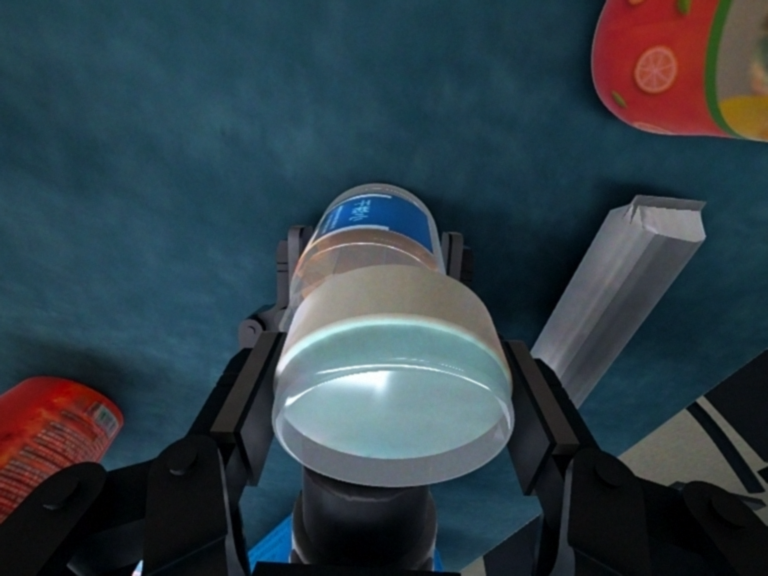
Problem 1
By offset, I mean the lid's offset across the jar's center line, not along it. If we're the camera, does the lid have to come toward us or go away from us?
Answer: away from us

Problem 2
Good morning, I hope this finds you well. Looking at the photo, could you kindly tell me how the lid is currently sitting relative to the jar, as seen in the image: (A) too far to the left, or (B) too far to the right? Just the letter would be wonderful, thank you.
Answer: B

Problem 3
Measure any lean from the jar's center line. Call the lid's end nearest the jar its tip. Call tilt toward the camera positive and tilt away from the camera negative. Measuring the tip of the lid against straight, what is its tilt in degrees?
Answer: +3°

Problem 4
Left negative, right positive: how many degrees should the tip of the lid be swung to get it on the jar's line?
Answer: 2°
